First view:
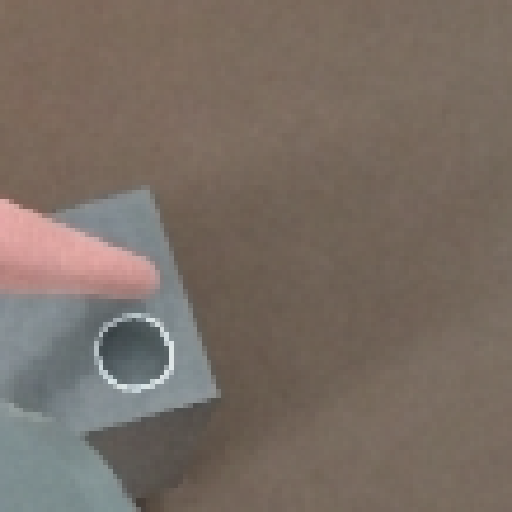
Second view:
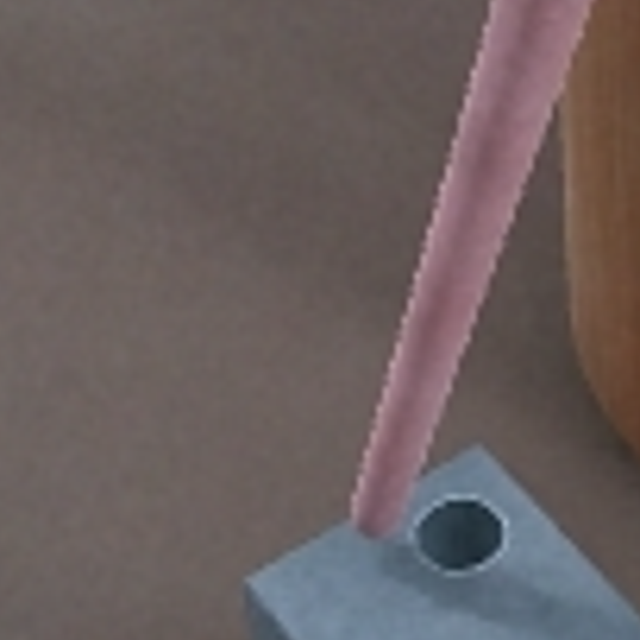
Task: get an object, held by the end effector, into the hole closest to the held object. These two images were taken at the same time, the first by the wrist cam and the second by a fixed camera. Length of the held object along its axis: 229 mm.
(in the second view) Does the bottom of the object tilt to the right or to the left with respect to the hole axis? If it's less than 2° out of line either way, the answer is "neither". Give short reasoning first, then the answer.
Bottom at (371, 528)
50 mm back along its center line: (495, 145)
If it were straight, that would be at (313, 74)
The difference has a component of 172.7 px to the right
At about 14.39 px/mm, that's 172.7 / 14.39 = 12.0 mm
Its upper end leans asin(12.0 / 50) = 14° that way, so its bottom points to the left
=> Left

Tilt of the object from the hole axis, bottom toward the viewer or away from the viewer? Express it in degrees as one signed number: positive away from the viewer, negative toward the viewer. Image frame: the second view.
8

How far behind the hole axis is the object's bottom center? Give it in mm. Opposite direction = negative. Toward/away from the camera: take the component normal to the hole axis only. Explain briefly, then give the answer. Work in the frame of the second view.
The second view: bottom at (371, 528), hole at (460, 534)
The first view: bottom at (142, 278), hole at (134, 352)
Let g be the gap along the axis, d the offset away from the second view's camera, and s the offset to the right in the second view
s ≈ -7.3 mm
In the second view it looks 1.2 mm out along the axis: 0.63 g + 0.78 d + 0.02 s = 1.2
In the first view it looks -1.3 mm across the axis (right is positive): 1.0 d + 0.08 s = -1.3
Solving: g = 3.0 mm, d = -0.7 mm
=> -0.7

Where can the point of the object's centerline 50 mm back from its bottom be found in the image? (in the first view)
(70, 262)

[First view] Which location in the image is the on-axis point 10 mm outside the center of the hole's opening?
(140, 331)

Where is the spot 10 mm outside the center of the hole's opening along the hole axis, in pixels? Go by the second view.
(452, 456)

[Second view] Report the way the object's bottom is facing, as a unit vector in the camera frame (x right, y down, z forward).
[-0.19, 0.63, 0.76]

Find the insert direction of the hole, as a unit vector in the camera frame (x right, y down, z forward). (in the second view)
[0.06, 0.72, 0.69]

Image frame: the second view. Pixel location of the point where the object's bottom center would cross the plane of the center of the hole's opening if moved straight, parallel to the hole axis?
(374, 551)

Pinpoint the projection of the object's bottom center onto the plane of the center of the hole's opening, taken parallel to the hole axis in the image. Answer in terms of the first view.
(140, 285)

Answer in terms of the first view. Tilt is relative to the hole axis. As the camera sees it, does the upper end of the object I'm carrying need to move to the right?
Yes

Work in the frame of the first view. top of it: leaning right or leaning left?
left
